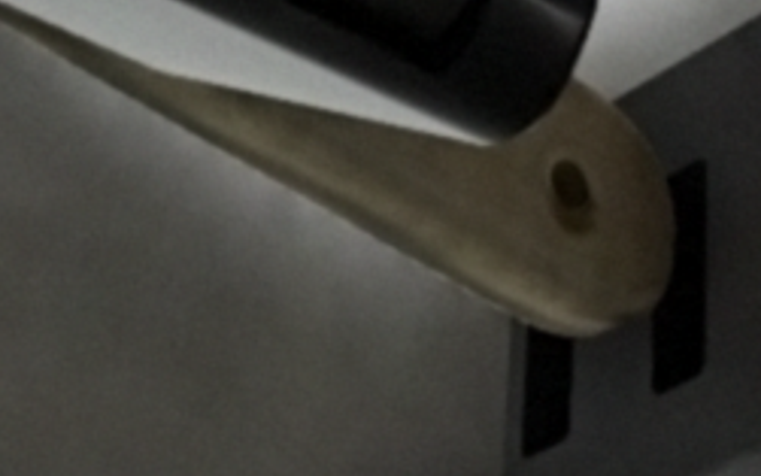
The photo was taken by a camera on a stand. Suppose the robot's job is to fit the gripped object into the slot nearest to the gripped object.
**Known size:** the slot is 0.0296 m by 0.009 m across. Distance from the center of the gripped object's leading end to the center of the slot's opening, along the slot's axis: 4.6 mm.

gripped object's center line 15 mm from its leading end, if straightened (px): [558, 210]
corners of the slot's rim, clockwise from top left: [655, 183], [706, 154], [705, 373], [651, 399]
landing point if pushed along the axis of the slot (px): [681, 272]
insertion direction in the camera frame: [0.73, 0.44, 0.53]
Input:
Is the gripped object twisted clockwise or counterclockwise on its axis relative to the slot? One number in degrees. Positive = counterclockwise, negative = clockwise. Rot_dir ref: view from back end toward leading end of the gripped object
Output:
-4
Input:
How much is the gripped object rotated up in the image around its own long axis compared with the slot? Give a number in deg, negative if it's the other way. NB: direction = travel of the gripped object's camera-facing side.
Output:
-4
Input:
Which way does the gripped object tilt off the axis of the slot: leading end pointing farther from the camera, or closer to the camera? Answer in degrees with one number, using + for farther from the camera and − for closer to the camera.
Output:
+4
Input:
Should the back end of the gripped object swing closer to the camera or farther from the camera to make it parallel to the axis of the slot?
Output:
farther
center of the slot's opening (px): [679, 274]
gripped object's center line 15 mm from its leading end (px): [564, 207]
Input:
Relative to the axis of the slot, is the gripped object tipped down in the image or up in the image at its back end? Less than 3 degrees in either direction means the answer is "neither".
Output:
neither
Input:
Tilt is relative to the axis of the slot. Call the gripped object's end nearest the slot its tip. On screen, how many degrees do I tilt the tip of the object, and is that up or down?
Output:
2°, up
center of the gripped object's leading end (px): [653, 258]
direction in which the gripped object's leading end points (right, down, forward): [0.68, 0.46, 0.57]
